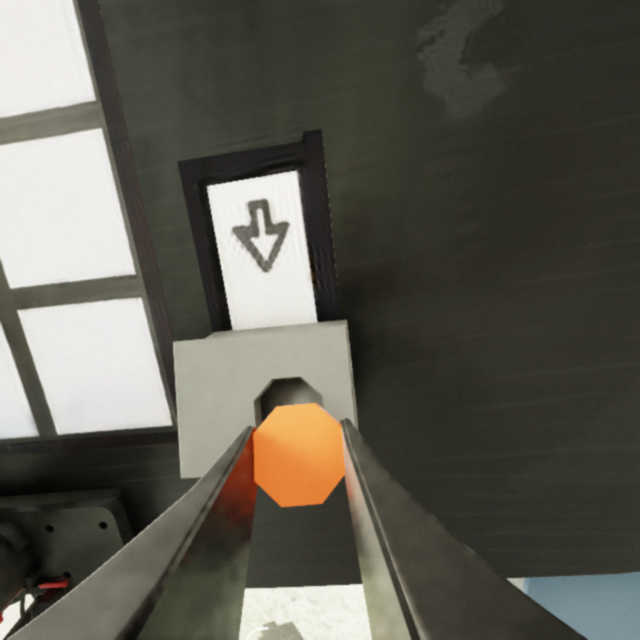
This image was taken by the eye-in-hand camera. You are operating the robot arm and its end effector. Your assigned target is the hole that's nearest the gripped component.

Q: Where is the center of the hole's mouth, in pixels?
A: (288, 412)
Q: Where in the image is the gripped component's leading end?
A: (302, 445)
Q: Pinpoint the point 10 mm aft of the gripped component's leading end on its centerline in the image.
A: (300, 449)
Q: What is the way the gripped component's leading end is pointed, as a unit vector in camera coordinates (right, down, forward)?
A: [0.02, 0.23, 0.97]
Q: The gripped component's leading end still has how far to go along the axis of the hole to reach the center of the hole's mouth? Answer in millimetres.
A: Unclear when looking along the axis: probably 22 to 40 mm. A side view would help.
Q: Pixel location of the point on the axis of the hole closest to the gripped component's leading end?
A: (273, 430)
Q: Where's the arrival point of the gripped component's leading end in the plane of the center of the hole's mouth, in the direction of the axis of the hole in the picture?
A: (312, 424)
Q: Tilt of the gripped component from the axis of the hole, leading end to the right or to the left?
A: left
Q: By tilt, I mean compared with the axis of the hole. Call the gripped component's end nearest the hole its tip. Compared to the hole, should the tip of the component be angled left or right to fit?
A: Right.
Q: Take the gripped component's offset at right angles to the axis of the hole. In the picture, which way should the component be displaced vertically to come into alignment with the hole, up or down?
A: Up
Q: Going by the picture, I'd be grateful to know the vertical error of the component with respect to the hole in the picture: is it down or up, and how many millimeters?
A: Down, 5.1 mm
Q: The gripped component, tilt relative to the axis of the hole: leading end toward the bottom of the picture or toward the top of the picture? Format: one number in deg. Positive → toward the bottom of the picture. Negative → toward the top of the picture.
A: 9
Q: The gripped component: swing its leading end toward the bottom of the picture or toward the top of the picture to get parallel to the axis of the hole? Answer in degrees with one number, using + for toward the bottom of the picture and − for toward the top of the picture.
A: -9
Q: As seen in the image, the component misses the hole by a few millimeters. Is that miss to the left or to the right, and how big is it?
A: To the right, 11.0 mm
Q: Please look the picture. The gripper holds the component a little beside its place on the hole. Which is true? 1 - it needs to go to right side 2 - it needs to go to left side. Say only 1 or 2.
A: 2
